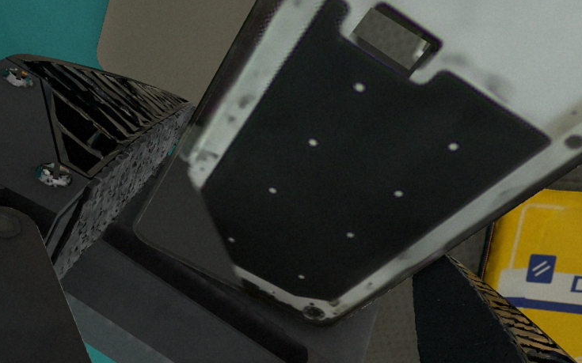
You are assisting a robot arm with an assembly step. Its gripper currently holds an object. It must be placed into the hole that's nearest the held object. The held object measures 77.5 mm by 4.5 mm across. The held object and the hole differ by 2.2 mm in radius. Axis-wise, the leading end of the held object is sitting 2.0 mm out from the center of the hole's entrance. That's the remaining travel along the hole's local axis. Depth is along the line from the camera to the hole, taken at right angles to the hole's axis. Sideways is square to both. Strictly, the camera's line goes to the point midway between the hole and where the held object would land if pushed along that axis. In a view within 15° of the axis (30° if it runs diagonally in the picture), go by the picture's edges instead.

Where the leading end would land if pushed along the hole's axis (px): [228, 283]
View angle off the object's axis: 34°
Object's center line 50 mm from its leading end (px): [303, 207]
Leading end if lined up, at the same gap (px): [210, 293]

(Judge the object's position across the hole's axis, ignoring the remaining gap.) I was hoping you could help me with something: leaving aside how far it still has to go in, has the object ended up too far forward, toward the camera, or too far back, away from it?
back

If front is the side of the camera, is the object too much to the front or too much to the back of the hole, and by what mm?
Too much to the back, 9.0 mm.
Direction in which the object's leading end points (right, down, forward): [-0.48, 0.56, 0.68]

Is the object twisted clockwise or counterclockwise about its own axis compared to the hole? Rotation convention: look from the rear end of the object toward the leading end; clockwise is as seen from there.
Counterclockwise

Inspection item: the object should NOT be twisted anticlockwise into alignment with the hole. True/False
True
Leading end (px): [231, 281]
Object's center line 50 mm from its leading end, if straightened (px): [302, 209]

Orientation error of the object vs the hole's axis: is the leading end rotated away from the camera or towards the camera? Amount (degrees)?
Towards, 1°
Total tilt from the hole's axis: 1°
